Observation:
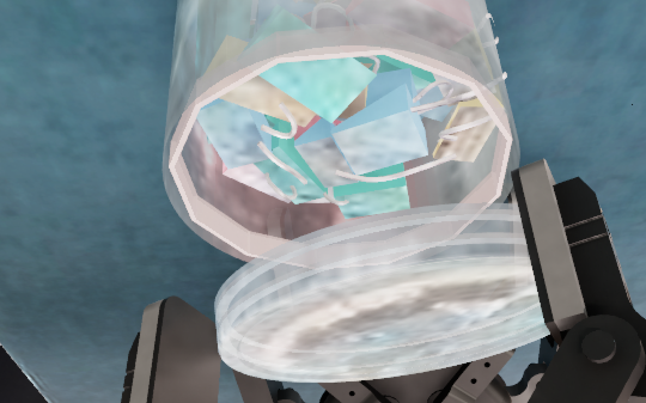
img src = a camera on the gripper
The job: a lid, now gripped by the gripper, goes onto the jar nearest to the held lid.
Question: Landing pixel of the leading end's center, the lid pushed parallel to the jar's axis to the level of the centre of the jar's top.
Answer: (393, 205)

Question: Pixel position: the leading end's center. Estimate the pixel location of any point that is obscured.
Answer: (403, 290)

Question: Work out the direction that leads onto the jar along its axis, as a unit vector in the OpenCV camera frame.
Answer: [-0.07, -0.86, 0.50]

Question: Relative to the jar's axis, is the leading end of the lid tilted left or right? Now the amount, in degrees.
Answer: 4 deg left

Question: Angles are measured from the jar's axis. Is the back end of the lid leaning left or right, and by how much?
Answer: Right, 4°

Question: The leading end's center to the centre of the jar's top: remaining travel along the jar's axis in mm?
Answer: 28.9 mm

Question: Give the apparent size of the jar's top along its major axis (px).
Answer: 338

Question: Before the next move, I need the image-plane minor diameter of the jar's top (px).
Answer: 216

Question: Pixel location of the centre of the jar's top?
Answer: (343, 181)

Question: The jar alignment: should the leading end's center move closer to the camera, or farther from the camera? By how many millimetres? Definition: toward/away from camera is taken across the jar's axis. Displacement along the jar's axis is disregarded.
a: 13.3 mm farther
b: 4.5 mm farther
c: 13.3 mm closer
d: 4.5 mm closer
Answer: c

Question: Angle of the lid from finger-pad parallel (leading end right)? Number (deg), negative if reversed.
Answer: 1

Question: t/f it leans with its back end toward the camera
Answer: false

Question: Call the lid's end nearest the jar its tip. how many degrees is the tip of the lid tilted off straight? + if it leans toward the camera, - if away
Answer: +10°

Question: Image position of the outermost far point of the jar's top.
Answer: (356, 268)

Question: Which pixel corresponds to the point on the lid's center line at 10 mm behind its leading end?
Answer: (409, 325)

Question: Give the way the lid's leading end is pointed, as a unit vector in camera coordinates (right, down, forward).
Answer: [-0.15, -0.93, 0.34]
